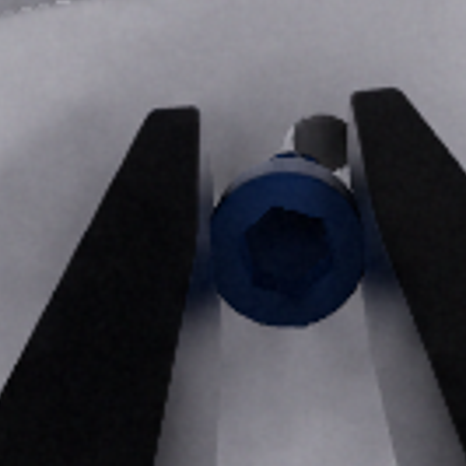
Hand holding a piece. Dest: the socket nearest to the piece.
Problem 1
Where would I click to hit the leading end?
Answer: [292, 188]

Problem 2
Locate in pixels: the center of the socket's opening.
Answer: [321, 154]

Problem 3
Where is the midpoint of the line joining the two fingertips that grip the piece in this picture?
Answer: [269, 139]

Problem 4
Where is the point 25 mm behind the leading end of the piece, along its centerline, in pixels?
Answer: [286, 243]

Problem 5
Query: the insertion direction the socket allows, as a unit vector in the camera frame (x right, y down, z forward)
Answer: [0.15, -0.04, 0.99]

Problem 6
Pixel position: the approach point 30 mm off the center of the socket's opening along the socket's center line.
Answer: [301, 210]

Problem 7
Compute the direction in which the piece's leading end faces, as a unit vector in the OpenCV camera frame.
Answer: [0.09, -0.03, 1.00]

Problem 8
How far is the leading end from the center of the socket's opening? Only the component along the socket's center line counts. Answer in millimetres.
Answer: Unclear from nearly end-on: roughly 0 to 12 mm. A side view would settle it.

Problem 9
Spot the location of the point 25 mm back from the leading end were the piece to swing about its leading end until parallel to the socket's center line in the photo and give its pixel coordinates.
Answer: [266, 246]

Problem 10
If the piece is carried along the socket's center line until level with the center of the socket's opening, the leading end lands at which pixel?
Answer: [297, 177]

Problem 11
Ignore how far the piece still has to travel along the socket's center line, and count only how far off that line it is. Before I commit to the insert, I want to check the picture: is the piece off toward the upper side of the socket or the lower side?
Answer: It's off toward the lower side in the picture.

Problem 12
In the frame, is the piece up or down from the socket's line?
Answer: It's down from the line in the frame.

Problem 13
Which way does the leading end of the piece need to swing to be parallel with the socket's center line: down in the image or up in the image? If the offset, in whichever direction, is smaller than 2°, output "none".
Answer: none

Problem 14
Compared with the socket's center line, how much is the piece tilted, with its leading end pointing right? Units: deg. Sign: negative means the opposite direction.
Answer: -4

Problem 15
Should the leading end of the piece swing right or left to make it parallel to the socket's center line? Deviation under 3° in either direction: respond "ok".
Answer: Right

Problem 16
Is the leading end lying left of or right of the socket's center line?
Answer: Left

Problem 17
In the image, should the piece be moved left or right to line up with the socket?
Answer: Right
